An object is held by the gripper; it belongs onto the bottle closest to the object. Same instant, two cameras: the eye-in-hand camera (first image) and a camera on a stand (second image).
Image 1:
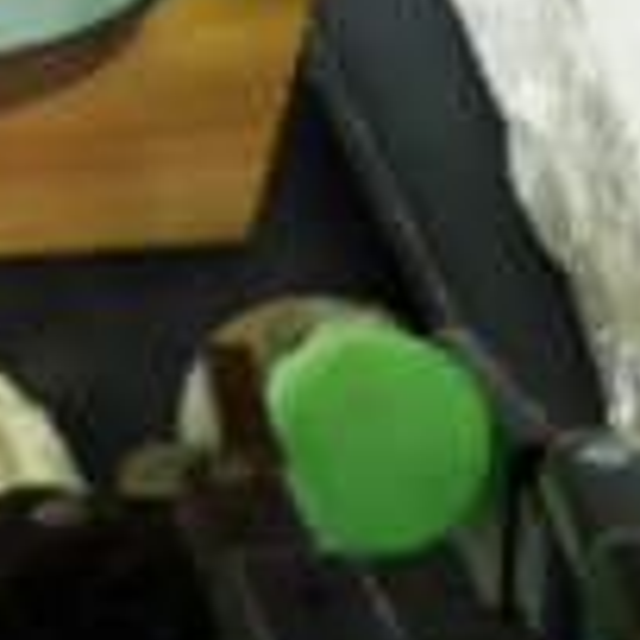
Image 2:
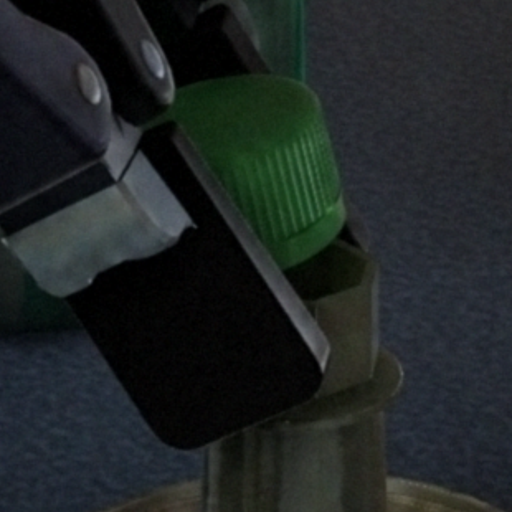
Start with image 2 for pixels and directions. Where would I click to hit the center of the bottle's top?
[292, 269]
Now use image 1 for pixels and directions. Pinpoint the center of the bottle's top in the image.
[355, 381]
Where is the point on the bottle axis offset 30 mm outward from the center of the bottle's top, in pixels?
[393, 348]
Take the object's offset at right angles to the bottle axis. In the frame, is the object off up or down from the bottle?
down
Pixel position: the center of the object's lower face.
[356, 430]
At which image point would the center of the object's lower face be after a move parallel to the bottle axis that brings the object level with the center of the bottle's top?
[353, 432]
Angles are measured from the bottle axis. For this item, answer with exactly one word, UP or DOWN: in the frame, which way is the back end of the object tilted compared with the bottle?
DOWN
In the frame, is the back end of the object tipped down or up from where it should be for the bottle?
down
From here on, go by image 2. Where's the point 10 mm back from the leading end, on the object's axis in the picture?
[219, 161]
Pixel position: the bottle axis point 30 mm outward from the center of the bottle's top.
[292, 32]
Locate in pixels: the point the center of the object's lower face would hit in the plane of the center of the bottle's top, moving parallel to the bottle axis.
[238, 263]
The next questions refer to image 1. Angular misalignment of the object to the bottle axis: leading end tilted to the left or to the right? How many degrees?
3 degrees left
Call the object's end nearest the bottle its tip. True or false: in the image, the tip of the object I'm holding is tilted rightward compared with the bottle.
False
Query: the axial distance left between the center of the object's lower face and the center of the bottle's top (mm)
3.4
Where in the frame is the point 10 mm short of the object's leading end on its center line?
[373, 440]
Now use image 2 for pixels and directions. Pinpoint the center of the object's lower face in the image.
[238, 236]
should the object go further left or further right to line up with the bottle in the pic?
further right
